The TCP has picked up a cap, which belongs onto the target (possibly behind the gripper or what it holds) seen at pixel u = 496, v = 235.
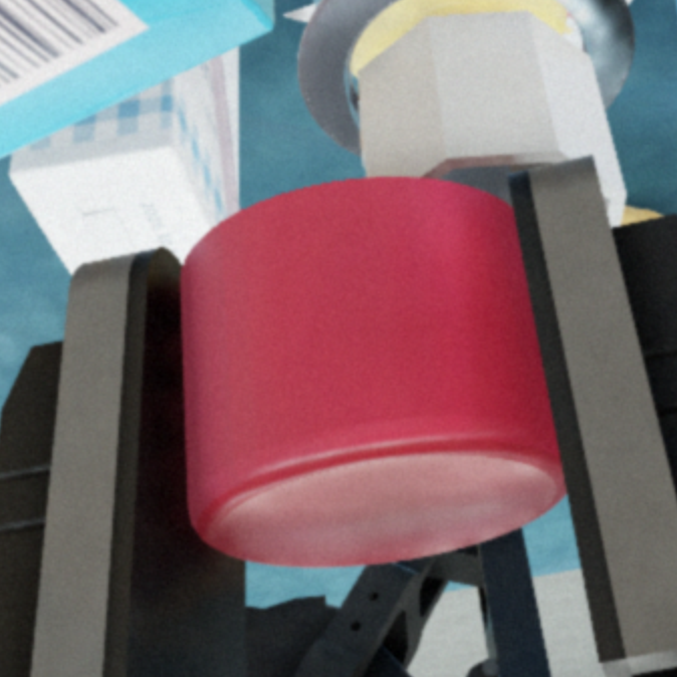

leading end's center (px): [358, 269]
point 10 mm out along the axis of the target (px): [512, 330]
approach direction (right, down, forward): [-0.09, -0.74, 0.66]
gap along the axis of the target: 5.3 mm
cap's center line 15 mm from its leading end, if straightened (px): [370, 431]
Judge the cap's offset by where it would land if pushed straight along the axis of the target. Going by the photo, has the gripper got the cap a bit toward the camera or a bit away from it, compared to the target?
A bit toward the camera, 4.9 mm.
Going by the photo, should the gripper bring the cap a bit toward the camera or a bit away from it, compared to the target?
A bit away from the camera, 4.9 mm.
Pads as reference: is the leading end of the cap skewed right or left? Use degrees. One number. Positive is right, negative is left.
-1
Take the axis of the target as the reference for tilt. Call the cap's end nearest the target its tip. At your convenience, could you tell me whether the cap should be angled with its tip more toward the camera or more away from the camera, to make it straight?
Away
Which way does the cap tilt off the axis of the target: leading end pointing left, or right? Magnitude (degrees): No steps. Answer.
2° left
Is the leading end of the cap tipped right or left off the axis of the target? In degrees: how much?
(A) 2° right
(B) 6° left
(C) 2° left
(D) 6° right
C
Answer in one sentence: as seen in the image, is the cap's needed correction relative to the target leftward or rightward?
Its needed correction is rightward.
